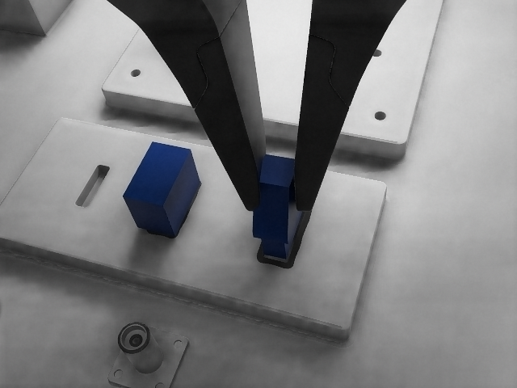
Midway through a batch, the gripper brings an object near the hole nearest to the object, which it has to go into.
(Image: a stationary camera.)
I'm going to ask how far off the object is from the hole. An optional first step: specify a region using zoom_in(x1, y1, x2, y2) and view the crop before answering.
zoom_in(230, 130, 390, 290)
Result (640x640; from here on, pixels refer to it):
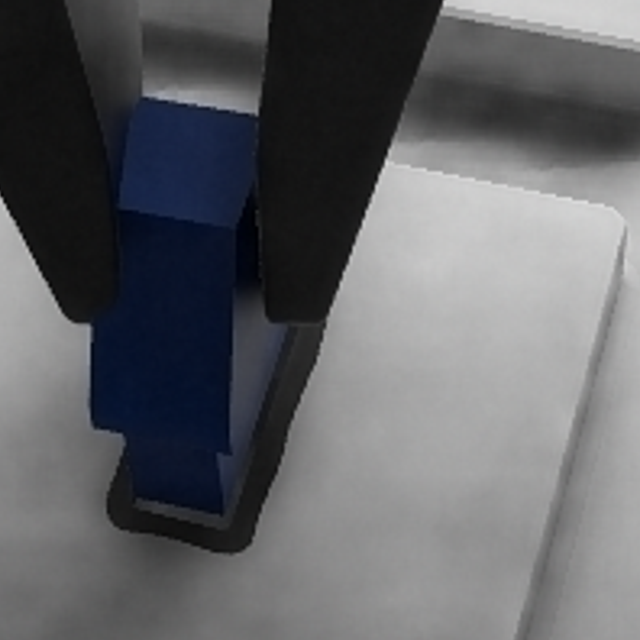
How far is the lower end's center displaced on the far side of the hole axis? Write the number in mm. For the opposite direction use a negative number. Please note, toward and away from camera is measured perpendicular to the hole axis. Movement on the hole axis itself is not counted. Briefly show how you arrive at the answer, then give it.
Lower end at (214, 403), hole at (219, 407)
Gap along the axis ≈ 0.8 mm
Pushed straight in, it lands at (215, 409)
Its miss has a component of 2.1 px toward the camera
Scale that way ≈ 11.63 px/mm
Offset = 2.1 / 11.63 = 0.2 mm
=> -0.2
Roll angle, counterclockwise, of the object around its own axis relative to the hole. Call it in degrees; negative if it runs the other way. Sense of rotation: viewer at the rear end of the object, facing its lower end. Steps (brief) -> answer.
Across its lower end, its midline runs from (169, 395) to (259, 412)
Matched to the hole, that would run from (170, 394) to (259, 413)
So it's rolled about 2° counterclockwise
=> 2
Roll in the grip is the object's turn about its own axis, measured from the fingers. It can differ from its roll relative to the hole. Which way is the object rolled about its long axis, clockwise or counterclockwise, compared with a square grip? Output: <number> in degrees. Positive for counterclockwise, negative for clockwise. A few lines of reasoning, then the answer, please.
Across its lower end, its midline runs from (169, 395) to (259, 412)
Square in the fingers, that would run from (168, 402) to (260, 405)
So it's rolled about 12° clockwise
=> -12
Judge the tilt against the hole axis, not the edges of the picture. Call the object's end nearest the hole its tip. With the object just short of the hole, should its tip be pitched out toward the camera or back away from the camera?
Back away from the camera
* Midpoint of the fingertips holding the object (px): (217, 288)
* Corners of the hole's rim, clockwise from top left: (210, 290), (305, 311), (228, 532), (128, 507)
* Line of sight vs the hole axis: 32°
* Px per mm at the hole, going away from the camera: 11.6
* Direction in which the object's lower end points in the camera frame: [0.10, 0.64, 0.76]
